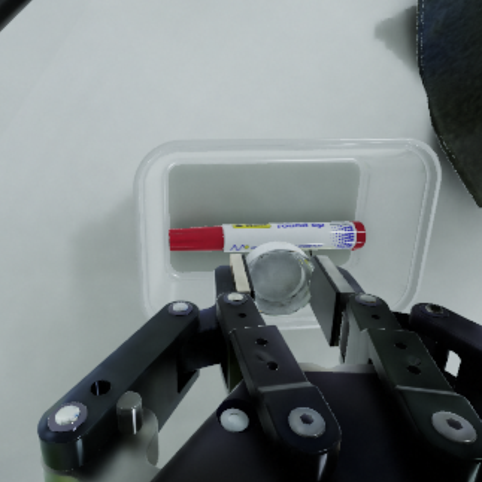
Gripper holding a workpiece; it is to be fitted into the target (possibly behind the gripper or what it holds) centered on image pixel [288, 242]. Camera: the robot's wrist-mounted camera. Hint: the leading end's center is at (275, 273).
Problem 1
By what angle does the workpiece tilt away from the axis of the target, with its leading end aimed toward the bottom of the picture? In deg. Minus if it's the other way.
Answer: -2

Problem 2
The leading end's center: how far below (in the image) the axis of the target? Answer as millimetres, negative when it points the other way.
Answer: -1.3

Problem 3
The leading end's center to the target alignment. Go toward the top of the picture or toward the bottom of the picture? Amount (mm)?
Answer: Down, 1.3 mm
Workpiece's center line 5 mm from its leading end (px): (277, 278)
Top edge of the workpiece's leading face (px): (278, 240)
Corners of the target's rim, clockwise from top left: (137, 147), (443, 143), (410, 319), (146, 333)
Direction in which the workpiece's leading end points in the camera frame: [0.03, -0.33, 0.94]
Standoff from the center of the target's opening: 45.5 mm
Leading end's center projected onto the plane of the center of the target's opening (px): (251, 241)
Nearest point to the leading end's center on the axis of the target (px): (321, 274)
